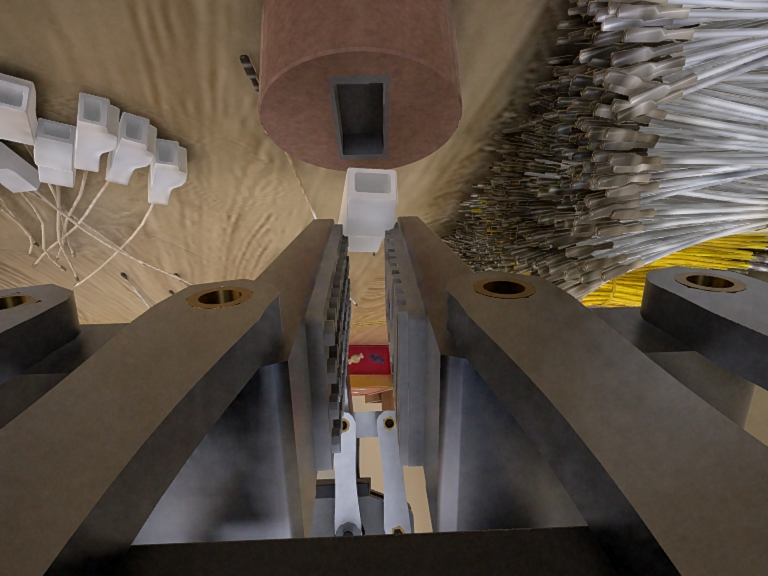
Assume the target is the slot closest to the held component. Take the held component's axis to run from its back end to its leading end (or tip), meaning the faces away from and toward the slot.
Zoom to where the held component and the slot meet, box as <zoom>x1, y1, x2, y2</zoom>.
<zoom>250, 30, 500, 280</zoom>
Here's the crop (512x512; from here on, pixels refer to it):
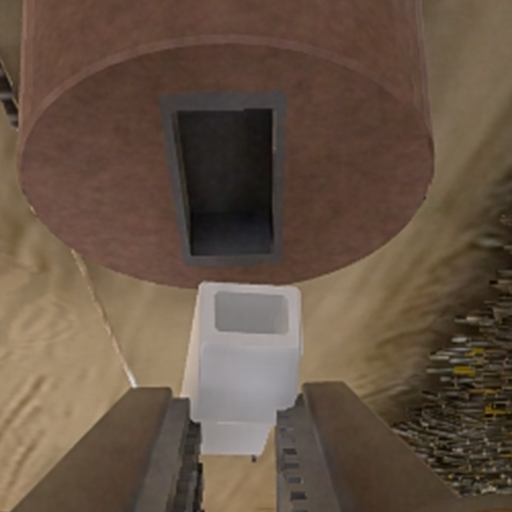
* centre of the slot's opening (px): [228, 191]
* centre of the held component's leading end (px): [233, 350]
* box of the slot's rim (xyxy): [170, 108, 276, 256]
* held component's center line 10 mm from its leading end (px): [235, 434]
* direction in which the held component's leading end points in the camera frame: [-0.04, -0.95, 0.32]
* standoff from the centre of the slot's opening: 19.5 mm
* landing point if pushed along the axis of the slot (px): [229, 193]
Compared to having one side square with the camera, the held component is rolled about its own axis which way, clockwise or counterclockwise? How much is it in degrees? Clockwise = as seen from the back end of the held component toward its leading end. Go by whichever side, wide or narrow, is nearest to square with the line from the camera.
8° clockwise
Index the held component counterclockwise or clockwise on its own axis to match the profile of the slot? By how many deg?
9° counterclockwise
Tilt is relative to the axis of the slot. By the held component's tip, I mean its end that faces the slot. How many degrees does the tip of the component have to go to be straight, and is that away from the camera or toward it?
3°, toward the camera
